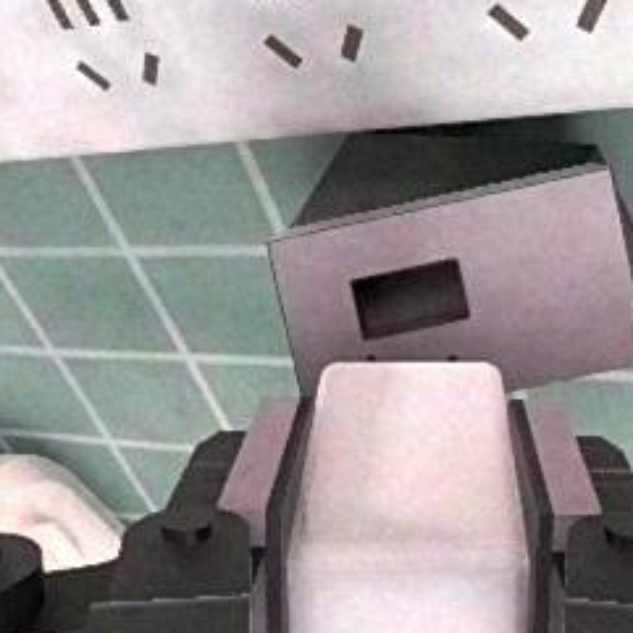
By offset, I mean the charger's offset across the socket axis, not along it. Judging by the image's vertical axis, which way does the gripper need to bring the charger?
Up

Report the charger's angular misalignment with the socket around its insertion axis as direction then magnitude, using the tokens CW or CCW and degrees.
CW 13

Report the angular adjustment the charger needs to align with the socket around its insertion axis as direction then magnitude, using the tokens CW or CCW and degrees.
CCW 13

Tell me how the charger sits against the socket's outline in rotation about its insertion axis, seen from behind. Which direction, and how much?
Clockwise, 13 degrees

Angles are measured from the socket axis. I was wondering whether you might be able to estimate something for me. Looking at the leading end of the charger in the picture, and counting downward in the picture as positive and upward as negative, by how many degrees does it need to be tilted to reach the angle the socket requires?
+13°

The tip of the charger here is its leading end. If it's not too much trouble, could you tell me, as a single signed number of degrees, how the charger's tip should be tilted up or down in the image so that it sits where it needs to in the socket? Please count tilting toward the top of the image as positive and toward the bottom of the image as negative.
-13°

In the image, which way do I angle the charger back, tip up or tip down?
Tip down
